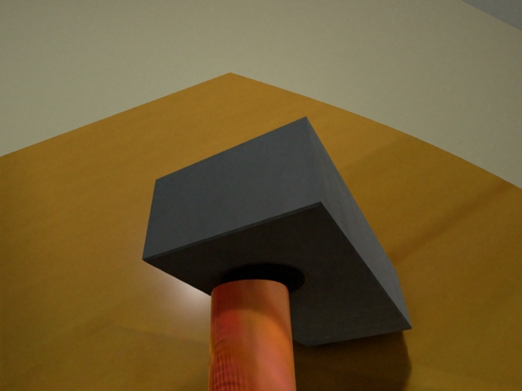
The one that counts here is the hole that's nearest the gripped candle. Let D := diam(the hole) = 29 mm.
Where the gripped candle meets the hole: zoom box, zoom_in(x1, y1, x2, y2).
zoom_in(130, 180, 340, 390)
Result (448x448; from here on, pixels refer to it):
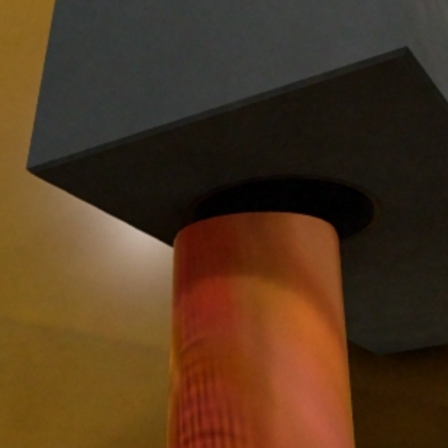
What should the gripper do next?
Swing the gripped candle's tail end 5 degrees nearer to the camera, pivoting on its leading end. Move the gripped candle 4.5 mm to the right and 2.7 mm nearer to the camera. Then guide it straight in.
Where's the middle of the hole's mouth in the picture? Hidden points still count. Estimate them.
(283, 218)
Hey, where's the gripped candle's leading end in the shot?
(256, 237)
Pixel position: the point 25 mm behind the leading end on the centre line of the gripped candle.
(261, 411)
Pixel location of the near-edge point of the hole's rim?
(283, 178)
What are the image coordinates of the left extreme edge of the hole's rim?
(191, 221)
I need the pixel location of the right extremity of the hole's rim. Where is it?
(375, 214)
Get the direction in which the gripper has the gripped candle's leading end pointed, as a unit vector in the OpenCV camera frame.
[-0.05, -0.85, 0.52]
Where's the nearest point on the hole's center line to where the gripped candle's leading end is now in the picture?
(284, 229)
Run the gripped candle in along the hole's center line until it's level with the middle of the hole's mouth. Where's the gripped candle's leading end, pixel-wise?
(255, 225)
